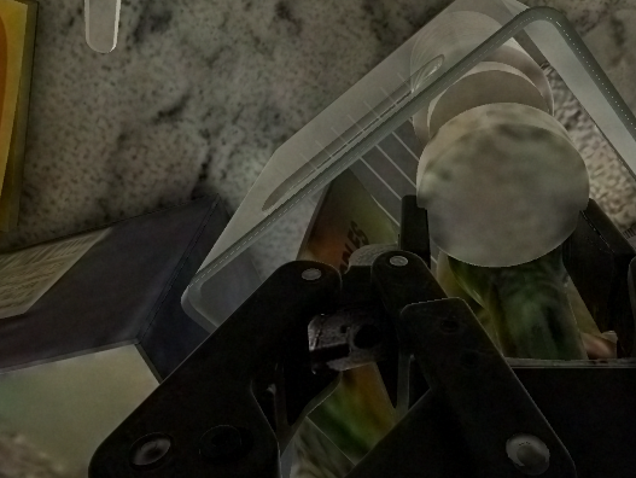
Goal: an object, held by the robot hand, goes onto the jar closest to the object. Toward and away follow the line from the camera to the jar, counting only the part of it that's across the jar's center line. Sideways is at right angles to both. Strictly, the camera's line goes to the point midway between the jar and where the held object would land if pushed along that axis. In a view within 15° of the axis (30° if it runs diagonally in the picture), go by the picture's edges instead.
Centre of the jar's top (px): (490, 130)
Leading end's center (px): (496, 175)
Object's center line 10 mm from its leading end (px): (501, 194)
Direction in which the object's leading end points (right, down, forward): [-0.01, -0.50, 0.87]
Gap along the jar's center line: 29 mm
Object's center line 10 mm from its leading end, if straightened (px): (502, 190)
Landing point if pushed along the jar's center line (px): (484, 140)
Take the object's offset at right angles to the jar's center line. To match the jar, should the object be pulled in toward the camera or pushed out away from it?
Pulled in
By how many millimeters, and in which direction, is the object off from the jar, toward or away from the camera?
3 mm away from the camera
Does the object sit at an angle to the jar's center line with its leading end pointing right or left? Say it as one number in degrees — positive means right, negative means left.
3
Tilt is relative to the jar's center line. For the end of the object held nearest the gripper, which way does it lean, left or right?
left
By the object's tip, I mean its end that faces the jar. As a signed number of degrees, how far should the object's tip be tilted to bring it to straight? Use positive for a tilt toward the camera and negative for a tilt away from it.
-6°
